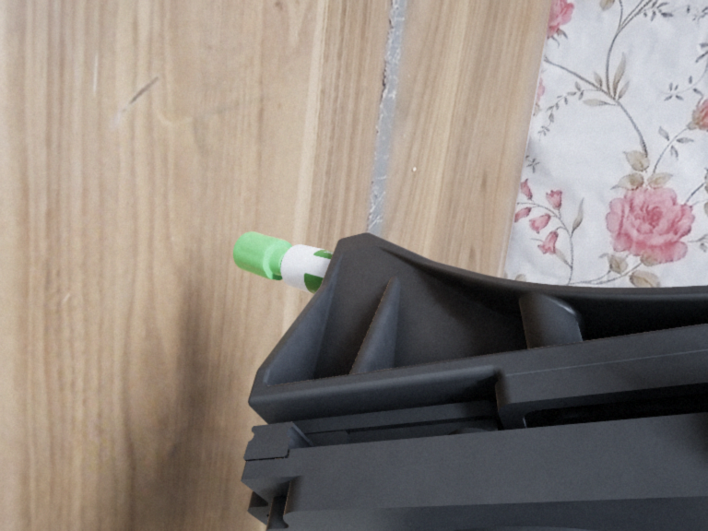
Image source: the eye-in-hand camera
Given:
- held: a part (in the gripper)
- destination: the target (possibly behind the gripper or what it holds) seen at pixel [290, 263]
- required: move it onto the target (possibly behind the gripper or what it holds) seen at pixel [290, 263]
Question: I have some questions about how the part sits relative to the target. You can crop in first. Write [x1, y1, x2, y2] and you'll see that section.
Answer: [250, 220, 350, 320]
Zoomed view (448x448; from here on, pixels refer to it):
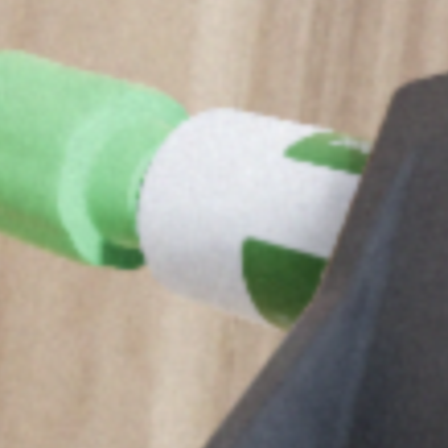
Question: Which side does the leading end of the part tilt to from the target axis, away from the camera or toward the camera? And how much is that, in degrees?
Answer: 0°
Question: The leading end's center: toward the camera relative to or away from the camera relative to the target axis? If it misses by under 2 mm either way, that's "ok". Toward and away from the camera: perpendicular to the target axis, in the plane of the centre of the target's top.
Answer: Away
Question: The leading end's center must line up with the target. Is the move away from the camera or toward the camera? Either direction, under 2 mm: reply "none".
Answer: Toward
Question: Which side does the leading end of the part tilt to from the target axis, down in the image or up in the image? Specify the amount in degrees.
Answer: Down, 1°
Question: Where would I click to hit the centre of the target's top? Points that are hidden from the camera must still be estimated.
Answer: (179, 195)
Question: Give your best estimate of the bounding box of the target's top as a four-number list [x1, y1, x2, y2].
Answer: [130, 134, 227, 255]
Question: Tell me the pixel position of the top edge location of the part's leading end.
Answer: (238, 110)
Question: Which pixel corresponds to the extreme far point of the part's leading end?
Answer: (278, 225)
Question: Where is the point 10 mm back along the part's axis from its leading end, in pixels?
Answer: (286, 225)
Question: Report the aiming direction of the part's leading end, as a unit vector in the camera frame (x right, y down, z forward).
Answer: [-0.73, -0.17, 0.66]
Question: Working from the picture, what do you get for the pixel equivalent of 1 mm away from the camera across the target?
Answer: 8.7
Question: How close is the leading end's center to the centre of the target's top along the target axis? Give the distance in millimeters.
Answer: 0.6 mm
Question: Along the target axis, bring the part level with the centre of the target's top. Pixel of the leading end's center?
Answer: (206, 203)
